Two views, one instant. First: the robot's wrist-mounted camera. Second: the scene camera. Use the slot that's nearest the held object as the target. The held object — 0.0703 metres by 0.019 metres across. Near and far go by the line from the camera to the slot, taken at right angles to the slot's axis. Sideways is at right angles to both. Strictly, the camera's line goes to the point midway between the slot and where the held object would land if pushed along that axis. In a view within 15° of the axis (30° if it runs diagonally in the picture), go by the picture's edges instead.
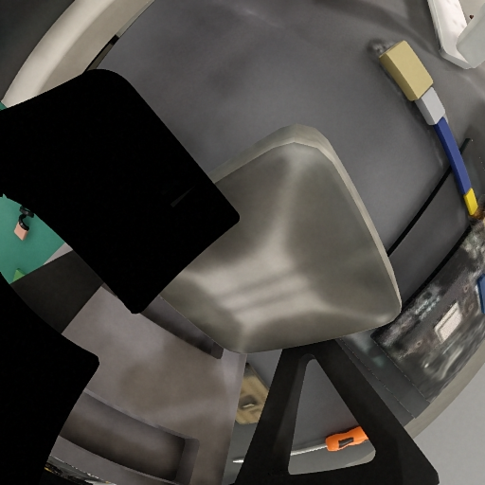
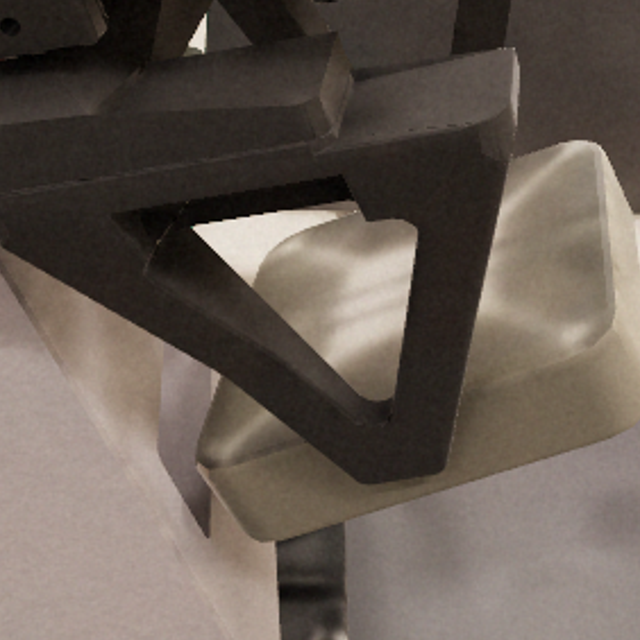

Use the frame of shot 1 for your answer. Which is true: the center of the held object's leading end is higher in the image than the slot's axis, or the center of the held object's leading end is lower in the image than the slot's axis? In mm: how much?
Lower, 5.7 mm

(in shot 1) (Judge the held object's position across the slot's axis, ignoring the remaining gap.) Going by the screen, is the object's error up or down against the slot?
The error is down on the screen.

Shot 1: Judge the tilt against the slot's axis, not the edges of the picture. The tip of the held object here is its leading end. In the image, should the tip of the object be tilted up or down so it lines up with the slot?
down

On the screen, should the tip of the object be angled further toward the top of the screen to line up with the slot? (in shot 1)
No
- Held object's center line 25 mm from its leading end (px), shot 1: [232, 281]
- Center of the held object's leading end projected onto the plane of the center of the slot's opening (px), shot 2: [192, 405]
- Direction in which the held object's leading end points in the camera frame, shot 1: [-0.78, 0.36, 0.52]
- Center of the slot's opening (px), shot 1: [161, 303]
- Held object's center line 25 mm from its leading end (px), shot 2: [372, 342]
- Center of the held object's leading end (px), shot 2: [251, 382]

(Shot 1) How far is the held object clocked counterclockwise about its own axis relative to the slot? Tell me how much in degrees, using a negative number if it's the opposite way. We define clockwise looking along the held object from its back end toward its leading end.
0

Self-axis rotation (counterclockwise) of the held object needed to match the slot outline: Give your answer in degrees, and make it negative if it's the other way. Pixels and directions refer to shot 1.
0
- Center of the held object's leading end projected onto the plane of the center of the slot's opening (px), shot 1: [175, 307]
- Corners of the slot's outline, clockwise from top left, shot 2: [170, 242], [212, 319], [209, 544], [156, 454]

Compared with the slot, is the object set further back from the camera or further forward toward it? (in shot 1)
Further back

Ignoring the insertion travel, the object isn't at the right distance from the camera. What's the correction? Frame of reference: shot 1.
Bring it closer to the camera.
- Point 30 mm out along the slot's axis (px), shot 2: [338, 318]
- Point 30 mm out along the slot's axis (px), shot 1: [195, 269]
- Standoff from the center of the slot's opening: 11.5 mm
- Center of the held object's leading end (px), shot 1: [187, 297]
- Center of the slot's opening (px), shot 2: [188, 377]

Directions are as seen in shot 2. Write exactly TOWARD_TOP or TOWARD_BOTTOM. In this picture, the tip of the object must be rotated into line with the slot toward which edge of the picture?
TOWARD_BOTTOM

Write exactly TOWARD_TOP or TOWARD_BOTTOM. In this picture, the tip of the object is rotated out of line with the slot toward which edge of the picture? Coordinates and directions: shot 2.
TOWARD_TOP

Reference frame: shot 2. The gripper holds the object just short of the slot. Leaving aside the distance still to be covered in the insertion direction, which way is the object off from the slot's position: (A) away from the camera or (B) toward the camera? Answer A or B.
B
